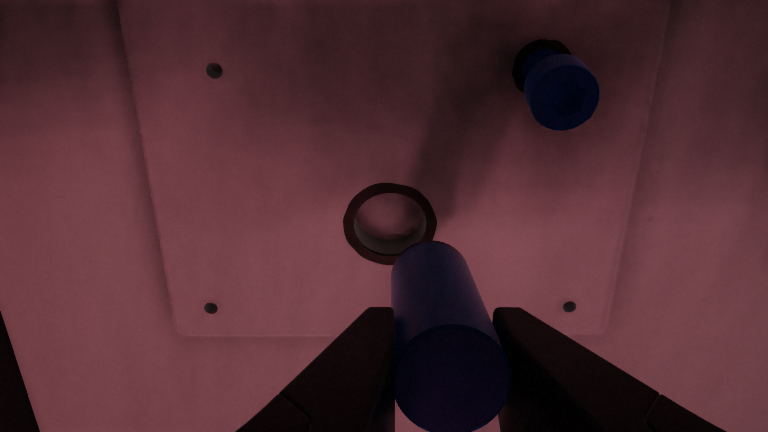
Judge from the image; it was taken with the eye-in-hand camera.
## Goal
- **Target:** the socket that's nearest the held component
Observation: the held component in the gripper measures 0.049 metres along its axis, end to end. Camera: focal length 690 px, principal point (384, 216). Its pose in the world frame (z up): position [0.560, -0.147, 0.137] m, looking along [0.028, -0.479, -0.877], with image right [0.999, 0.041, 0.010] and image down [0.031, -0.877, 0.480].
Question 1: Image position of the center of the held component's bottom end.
(430, 278)

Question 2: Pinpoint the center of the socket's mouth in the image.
(390, 225)

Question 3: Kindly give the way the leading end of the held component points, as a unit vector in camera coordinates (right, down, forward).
[0.01, -0.19, 0.98]

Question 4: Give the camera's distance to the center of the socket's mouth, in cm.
16.2 cm

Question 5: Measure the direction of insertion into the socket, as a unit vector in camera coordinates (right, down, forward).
[-0.01, -0.48, 0.88]

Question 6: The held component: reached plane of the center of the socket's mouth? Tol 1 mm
No

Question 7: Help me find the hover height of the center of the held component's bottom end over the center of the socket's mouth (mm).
24.1 mm

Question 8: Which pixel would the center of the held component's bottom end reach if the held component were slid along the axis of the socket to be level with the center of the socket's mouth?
(423, 220)

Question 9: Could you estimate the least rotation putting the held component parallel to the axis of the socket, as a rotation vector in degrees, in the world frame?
[18, 2, 0]

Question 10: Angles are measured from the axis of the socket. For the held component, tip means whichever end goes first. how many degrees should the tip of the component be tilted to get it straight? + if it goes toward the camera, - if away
+18°

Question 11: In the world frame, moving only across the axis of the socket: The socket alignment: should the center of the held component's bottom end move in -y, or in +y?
-y

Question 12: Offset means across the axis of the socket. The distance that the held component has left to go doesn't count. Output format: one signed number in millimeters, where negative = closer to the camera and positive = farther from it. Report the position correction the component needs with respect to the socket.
0.6

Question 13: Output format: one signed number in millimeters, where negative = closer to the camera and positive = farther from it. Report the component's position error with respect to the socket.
-0.6
